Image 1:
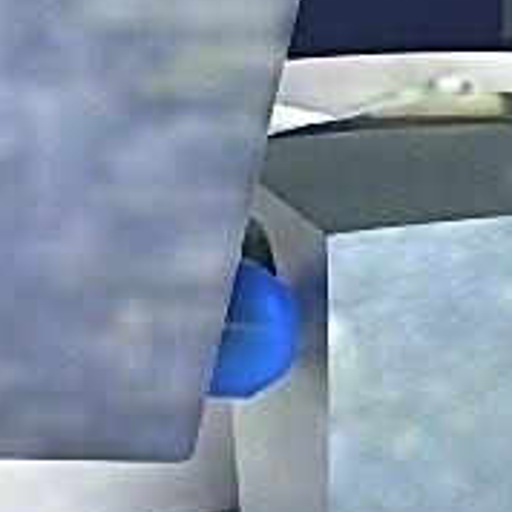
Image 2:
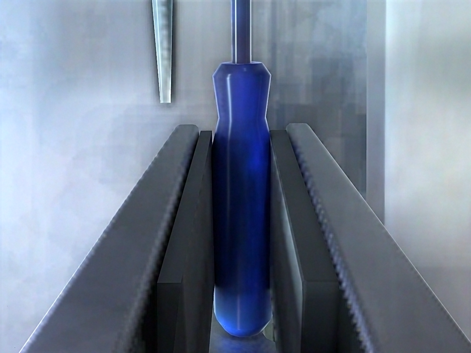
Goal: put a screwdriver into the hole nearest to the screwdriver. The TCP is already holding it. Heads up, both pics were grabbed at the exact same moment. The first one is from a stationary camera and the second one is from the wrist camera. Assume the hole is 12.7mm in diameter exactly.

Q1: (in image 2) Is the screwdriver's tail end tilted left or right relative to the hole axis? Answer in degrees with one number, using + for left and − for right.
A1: -1
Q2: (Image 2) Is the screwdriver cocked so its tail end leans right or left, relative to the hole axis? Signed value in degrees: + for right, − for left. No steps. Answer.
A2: +1
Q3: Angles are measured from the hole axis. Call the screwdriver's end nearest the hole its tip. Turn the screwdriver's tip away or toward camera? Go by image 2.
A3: toward
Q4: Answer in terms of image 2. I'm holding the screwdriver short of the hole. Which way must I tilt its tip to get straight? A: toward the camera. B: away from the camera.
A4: A
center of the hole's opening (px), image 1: (259, 281)
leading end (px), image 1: (279, 331)
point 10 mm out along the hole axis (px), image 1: (153, 299)
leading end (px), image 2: (243, 324)
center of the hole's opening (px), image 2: (294, 332)
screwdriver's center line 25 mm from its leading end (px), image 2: (243, 205)
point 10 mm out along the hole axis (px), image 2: (294, 281)
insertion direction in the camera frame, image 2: [0.02, 1.00, 0.08]
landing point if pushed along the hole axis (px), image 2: (244, 331)
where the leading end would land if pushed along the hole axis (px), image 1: (295, 329)
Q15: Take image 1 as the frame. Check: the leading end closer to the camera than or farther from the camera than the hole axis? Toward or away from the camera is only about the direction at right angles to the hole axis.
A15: closer
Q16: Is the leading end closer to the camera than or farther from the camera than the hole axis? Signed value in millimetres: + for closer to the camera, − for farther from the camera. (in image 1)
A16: +9
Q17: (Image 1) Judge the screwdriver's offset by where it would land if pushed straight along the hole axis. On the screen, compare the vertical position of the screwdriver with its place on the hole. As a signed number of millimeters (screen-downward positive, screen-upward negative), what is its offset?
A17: +5 mm
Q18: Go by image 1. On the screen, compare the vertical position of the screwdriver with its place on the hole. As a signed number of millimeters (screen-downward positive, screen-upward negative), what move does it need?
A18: -5 mm
